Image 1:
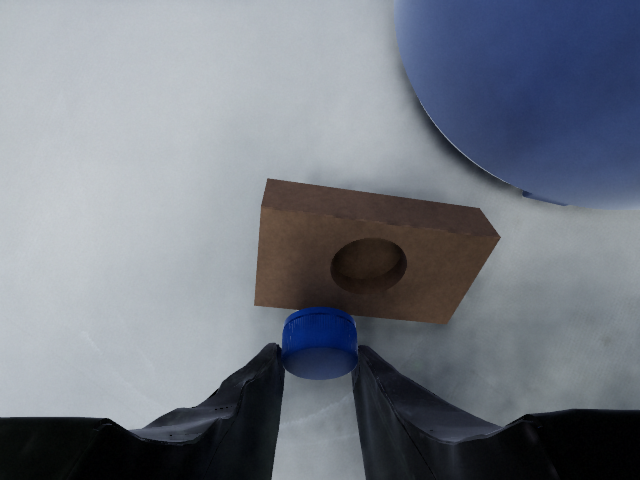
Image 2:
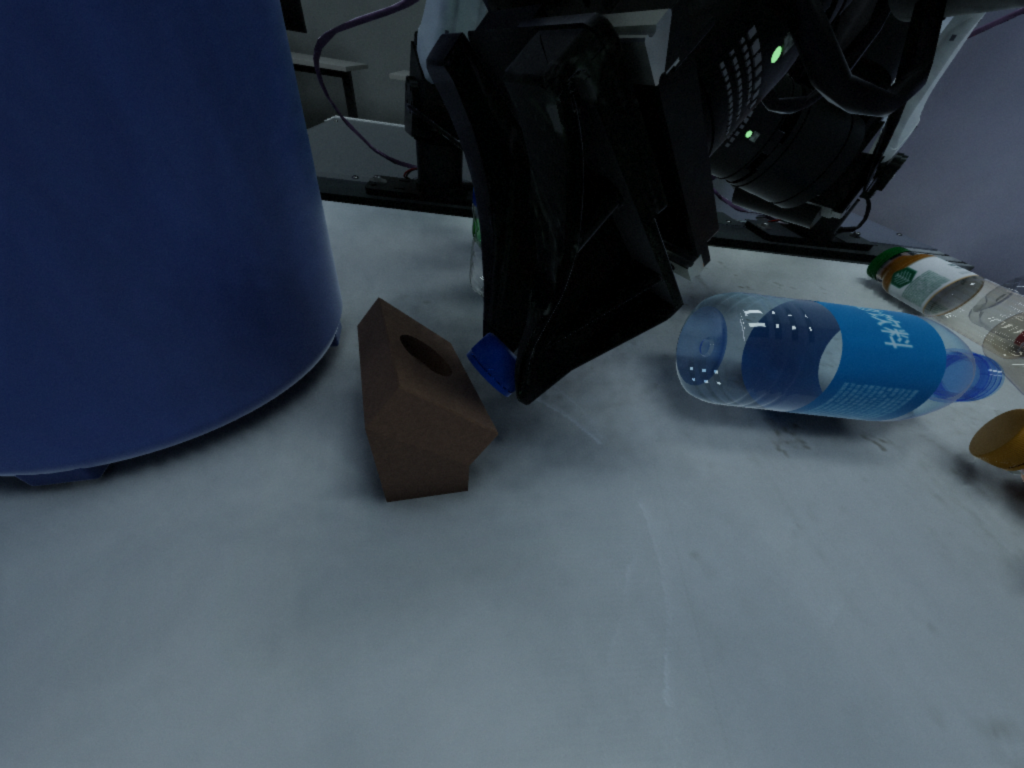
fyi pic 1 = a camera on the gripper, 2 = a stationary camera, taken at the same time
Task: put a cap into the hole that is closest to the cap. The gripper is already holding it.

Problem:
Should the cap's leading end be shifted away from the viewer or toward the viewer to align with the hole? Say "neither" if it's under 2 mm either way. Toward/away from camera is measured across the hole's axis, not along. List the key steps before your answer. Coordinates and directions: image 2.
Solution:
Image 2: leading end at (487, 375), hole at (427, 355)
Image 1: leading end at (319, 327), hole at (368, 268)
Let g be the gap along the axis, d the offset away from image 2's camera, and s the offset to the right in image 2
s ≈ 28.4 mm
In image 2 it looks 10.6 mm out along the axis: 0.96 g + 0.29 d - 0.03 s = 10.6
In image 1 it looks -23.6 mm across the axis (right is positive): 0.6 d - 0.8 s = -23.6
Solving: g = 12.4 mm, d = -1.5 mm
Answer: neither

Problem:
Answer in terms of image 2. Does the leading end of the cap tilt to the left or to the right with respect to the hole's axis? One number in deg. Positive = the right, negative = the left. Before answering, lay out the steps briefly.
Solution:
Leading end at (487, 375)
10 mm back along its center line: (502, 360)
If it were straight, that would be at (501, 359)
The difference has a component of 1.9 px to the right
At about 2.06 px/mm, that's 1.9 / 2.06 = 0.9 mm
Its tail end leans asin(0.9 / 10) = 5° that way, so its leading end points to the left
Answer: -5

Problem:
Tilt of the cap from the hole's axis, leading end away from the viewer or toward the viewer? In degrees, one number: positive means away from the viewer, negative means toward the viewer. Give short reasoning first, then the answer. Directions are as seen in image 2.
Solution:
If it were straight, the cap would be seen about 77° from end-on
It's seen about 82° from end-on
Its tail end leans 82 - 77 = 5° away from the viewer, so its leading end points toward the viewer
Answer: -5

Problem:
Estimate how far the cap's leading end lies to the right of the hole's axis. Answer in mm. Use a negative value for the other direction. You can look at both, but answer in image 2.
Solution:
28.4

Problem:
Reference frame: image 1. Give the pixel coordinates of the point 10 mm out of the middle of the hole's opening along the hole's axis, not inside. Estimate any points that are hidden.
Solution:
(371, 286)

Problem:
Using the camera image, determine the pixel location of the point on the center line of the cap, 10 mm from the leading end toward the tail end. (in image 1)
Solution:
(319, 350)

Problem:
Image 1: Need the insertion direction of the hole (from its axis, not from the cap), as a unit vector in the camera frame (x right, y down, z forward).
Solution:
[-0.02, -0.61, 0.79]

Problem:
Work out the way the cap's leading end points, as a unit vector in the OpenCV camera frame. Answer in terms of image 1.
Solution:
[-0.01, -0.70, 0.71]

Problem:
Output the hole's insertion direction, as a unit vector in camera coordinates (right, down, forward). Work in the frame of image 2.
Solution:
[-0.66, 0.73, 0.20]

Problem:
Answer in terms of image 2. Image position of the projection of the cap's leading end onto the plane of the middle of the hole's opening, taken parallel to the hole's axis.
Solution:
(472, 393)

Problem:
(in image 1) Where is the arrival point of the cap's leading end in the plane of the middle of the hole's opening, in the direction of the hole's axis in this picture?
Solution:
(319, 304)
